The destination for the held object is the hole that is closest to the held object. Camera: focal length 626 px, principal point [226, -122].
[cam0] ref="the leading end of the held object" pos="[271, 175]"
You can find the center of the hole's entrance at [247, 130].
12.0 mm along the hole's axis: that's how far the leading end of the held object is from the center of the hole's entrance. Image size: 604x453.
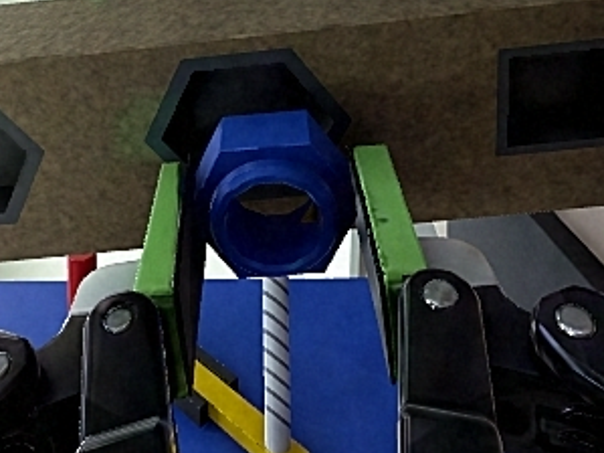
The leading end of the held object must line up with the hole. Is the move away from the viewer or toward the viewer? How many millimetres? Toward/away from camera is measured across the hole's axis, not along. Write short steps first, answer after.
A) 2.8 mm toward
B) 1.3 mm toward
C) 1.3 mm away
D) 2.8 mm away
Leading end at [271, 175], hole at [247, 130]
Gap along the axis ≈ 12.0 mm
Pushed straight in, it lands at [268, 138]
Its miss has a component of 8.6 px away from the viewer
Scale that way ≈ 3.11 px/mm
Offset = 8.6 / 3.11 = 2.8 mm
=> A

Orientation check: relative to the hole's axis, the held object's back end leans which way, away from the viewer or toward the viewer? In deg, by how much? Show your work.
Leading end at [271, 175]
10 mm back along its center line: [273, 206]
If it were straight, that would be at [274, 210]
The difference has a component of 3.9 px toward the viewer
At about 3.37 px/mm, that's 3.9 / 3.37 = 1.2 mm
Its back end leans asin(1.2 / 10) = 7° that way, so its leading end points away from the viewer
=> toward, 7 degrees

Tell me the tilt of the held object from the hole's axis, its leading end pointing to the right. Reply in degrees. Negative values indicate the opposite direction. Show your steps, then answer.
Leading end at [271, 175]
10 mm back along its center line: [273, 206]
If it were straight, that would be at [274, 210]
The difference has a component of 1.3 px to the left
At about 4.48 px/mm, that's 1.3 / 4.48 = 0.3 mm
Its back end leans asin(0.3 / 10) = 2° that way, so its leading end points to the right
=> 2

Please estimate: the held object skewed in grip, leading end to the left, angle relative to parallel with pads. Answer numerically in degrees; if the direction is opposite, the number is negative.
-1
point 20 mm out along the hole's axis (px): [249, 195]
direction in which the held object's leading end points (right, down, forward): [0.04, -0.24, 0.97]
